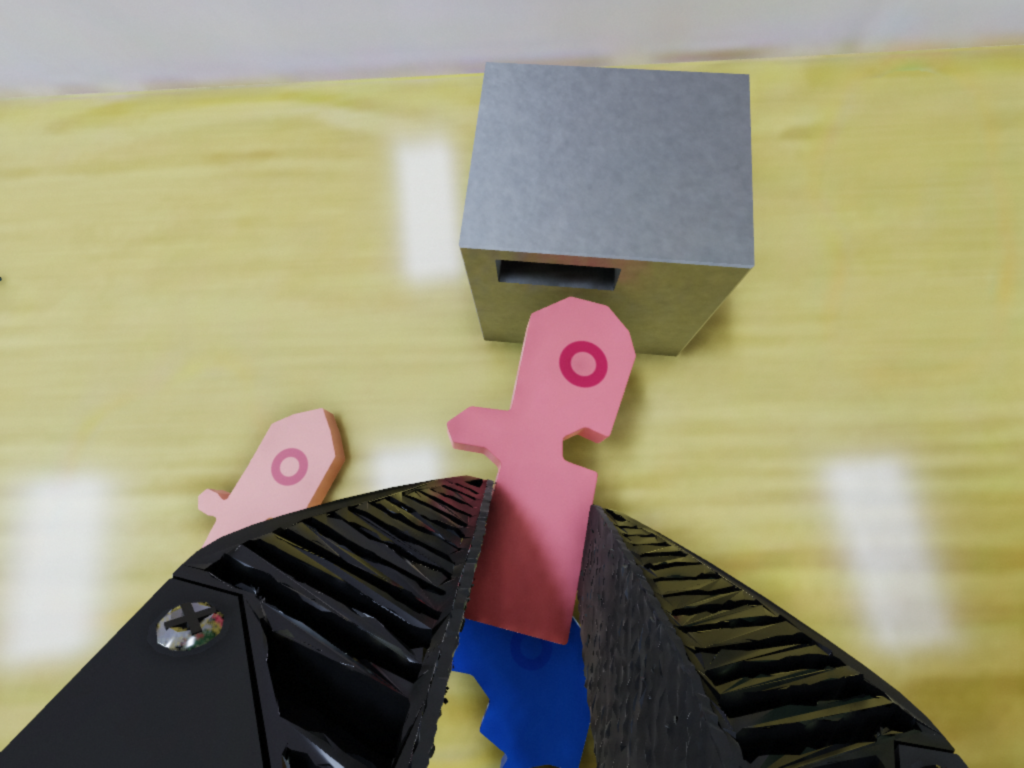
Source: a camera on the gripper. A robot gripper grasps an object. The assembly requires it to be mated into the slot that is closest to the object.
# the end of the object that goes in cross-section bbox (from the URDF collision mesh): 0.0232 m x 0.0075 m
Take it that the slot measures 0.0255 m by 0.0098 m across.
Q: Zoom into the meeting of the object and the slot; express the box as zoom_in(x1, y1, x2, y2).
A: zoom_in(260, 110, 860, 710)
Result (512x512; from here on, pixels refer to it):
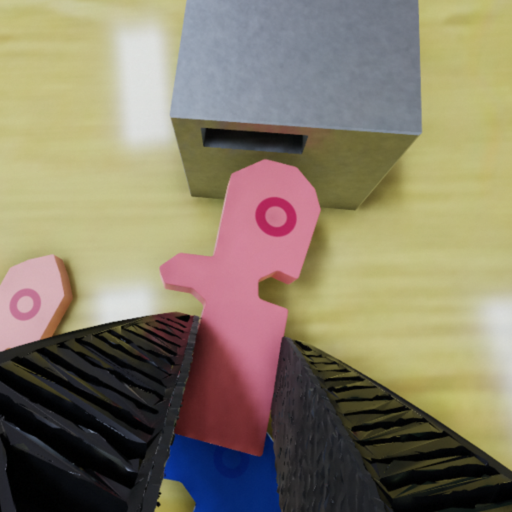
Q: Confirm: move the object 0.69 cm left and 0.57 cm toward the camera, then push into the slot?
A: No. Tilt the object's back end 9° right and 4° away from the camera, pivoting on its leading end. Twist it 8° counterclockwise, as seen from its back end. Then make that move, and slide it straight in.
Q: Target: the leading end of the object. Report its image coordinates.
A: (278, 169)
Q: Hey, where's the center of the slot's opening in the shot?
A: (253, 141)
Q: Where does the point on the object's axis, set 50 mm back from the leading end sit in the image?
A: (230, 366)
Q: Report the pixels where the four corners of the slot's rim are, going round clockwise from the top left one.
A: (200, 127), (308, 135), (302, 154), (203, 146)
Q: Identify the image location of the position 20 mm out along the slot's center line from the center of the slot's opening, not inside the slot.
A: (246, 217)
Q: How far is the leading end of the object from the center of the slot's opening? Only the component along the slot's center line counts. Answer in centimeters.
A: 0.44 cm
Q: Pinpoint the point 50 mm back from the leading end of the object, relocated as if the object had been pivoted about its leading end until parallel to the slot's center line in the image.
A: (264, 372)
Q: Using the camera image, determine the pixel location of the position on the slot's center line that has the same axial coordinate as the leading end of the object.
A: (251, 157)
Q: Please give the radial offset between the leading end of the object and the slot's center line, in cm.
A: 0.90 cm
